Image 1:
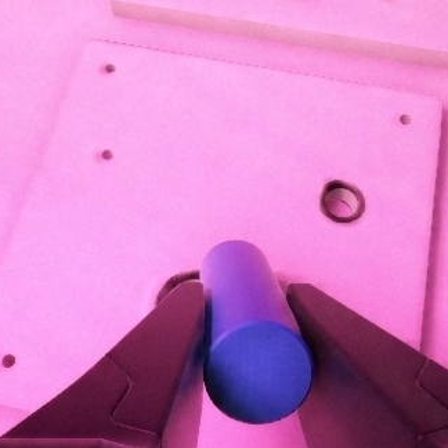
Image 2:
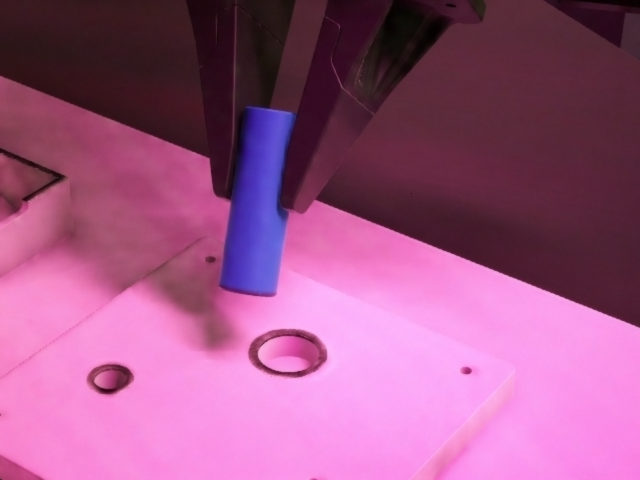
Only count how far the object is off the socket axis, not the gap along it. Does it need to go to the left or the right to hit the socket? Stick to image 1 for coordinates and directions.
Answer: left

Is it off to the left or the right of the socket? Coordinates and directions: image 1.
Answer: right

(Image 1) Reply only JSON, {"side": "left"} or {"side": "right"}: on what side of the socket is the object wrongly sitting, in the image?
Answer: {"side": "right"}

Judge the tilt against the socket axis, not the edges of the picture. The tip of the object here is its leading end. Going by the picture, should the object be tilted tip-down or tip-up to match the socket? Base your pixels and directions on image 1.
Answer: tip-down

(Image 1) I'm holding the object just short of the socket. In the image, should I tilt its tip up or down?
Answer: Down

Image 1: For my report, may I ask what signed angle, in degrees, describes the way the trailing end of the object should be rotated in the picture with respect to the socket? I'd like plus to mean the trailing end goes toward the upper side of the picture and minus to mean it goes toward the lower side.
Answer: +31°

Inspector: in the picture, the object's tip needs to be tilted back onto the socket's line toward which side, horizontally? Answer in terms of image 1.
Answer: Right

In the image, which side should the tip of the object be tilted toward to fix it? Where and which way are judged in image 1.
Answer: Right

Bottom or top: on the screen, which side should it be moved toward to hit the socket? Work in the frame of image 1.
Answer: bottom
